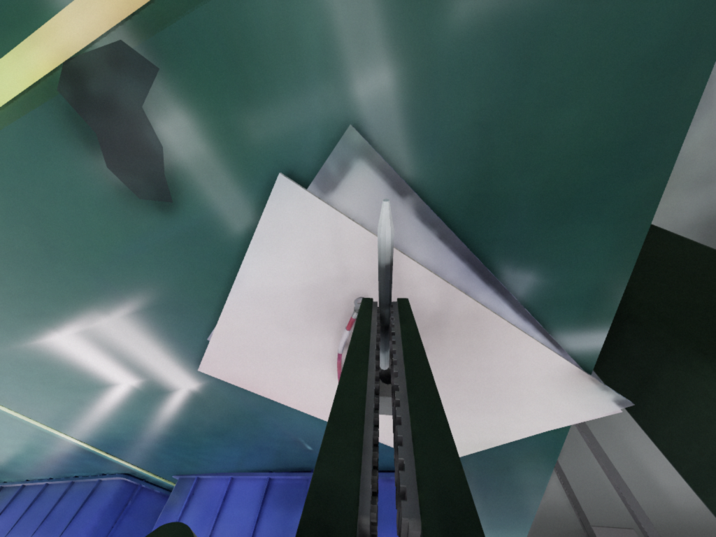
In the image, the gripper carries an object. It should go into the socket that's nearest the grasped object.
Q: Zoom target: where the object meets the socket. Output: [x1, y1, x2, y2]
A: [320, 310, 420, 410]
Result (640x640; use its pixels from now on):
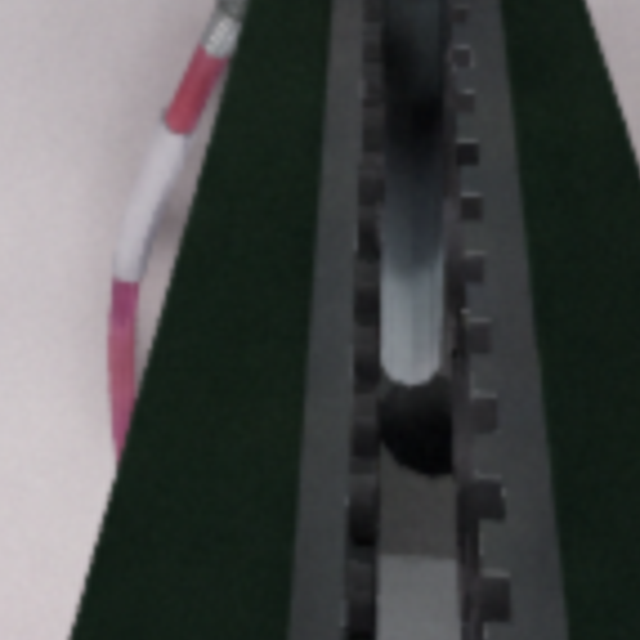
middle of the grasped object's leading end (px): [410, 361]
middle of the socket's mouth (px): [432, 423]
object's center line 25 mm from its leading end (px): [411, 214]
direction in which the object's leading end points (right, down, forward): [0.07, 0.76, 0.65]
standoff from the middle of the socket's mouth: 20.6 mm
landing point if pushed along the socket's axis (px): [405, 483]
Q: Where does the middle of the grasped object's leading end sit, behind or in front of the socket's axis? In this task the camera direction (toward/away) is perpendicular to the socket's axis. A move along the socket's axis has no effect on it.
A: in front
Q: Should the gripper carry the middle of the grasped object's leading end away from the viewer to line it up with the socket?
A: yes
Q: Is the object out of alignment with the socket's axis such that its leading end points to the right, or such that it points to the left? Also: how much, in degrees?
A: 1° right
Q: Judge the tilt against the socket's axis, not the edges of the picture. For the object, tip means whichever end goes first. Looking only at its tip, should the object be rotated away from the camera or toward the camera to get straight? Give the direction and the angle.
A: Toward the camera, 7°
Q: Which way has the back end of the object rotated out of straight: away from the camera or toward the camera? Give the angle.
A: Toward the camera, 7°
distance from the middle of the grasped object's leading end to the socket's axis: 7.0 mm
